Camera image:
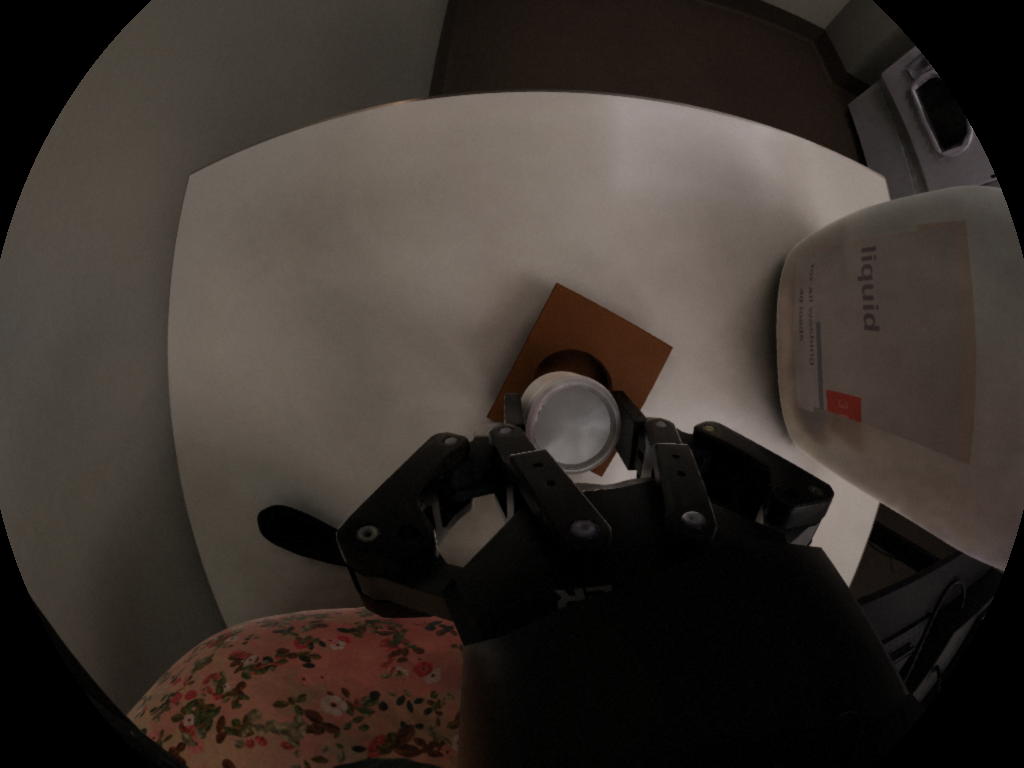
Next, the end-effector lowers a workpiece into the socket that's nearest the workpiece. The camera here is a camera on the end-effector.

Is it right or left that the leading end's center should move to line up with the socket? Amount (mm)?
Right, 6 mm
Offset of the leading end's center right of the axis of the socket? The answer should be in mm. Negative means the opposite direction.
-6
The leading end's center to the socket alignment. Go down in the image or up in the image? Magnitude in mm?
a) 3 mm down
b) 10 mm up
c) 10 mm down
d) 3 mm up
b
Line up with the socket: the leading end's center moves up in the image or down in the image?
Up
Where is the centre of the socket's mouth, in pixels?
(571, 391)
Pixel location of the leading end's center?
(561, 416)
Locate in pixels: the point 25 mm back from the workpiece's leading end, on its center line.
(570, 428)
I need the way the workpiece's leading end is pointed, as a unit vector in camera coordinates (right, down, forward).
[-0.02, -0.11, 0.99]
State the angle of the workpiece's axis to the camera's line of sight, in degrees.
14 degrees
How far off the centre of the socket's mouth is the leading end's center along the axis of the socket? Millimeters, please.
Can't tell exactly when looking along the axis: probably 17 to 38 mm. A side view would settle it.
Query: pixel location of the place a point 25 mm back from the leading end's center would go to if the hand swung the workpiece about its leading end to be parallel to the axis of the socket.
(564, 428)
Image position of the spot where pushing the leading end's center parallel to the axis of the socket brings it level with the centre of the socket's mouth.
(559, 408)
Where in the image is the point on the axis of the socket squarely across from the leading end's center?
(574, 397)
